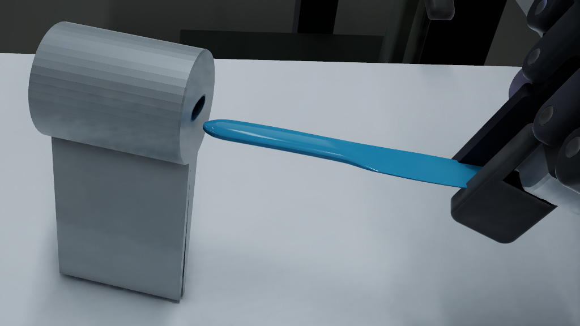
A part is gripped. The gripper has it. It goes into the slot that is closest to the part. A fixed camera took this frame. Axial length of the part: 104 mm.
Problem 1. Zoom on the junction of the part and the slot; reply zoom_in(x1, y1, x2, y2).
zoom_in(160, 0, 370, 210)
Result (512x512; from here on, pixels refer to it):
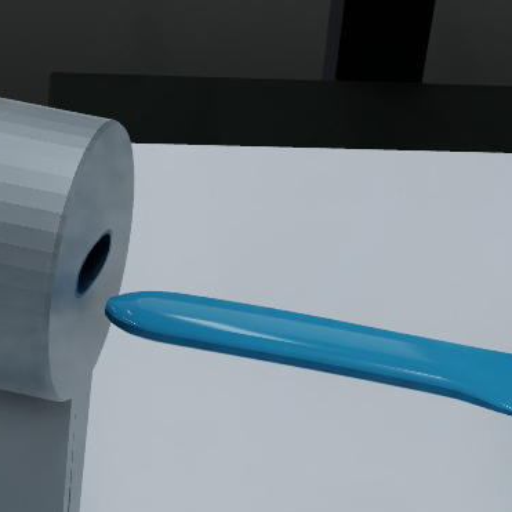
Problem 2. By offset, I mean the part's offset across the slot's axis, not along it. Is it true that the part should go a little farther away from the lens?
No
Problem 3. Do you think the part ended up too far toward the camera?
No
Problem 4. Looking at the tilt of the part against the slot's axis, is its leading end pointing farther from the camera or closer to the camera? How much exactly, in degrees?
1° farther
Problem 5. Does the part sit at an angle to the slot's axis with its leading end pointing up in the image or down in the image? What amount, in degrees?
1° down
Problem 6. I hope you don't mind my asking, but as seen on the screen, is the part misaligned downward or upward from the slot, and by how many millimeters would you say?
Downward, 5 mm
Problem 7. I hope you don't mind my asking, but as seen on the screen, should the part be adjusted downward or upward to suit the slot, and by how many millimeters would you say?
Upward, 5 mm
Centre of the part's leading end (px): [108, 306]
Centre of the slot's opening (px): [94, 263]
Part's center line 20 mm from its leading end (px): [261, 334]
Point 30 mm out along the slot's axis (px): [325, 310]
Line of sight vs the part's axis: 76°
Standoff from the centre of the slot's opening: 3 mm
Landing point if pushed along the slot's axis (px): [89, 302]
